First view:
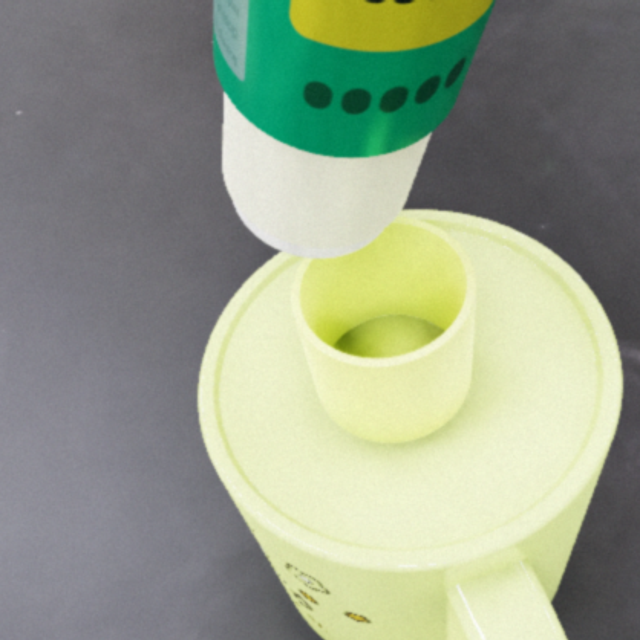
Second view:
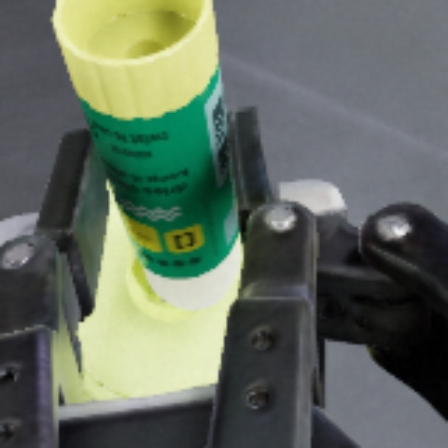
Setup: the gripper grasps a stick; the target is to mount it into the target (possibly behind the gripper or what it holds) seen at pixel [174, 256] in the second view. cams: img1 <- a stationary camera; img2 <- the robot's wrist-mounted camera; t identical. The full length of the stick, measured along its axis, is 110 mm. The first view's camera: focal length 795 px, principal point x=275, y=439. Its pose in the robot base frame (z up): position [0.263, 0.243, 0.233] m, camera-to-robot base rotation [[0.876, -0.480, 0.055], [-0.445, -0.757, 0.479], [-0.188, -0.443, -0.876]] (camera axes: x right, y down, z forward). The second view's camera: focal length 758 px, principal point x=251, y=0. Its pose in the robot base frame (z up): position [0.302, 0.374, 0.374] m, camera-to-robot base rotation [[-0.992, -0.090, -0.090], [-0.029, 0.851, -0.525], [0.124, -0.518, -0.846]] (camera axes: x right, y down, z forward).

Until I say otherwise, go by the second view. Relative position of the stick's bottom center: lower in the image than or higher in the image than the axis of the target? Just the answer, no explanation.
Lower
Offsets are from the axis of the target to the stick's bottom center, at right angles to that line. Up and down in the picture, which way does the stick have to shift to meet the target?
Up
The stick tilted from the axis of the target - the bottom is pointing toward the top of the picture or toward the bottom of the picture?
Down
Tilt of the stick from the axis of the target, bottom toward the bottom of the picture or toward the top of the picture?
Down
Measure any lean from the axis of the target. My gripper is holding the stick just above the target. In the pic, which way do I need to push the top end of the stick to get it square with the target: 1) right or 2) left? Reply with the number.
1
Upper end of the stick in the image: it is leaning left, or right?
left
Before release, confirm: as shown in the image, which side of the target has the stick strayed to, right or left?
Right
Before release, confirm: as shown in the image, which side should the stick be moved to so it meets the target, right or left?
Left
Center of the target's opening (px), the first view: x=381, y=287
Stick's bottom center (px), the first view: x=313, y=189
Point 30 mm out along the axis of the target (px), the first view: x=365, y=150
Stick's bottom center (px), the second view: x=194, y=268
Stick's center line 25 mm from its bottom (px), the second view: x=184, y=225
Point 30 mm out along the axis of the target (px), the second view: x=178, y=232
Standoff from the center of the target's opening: 20.1 mm
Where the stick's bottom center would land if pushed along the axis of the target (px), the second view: x=190, y=282
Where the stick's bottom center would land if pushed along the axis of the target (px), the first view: x=330, y=273
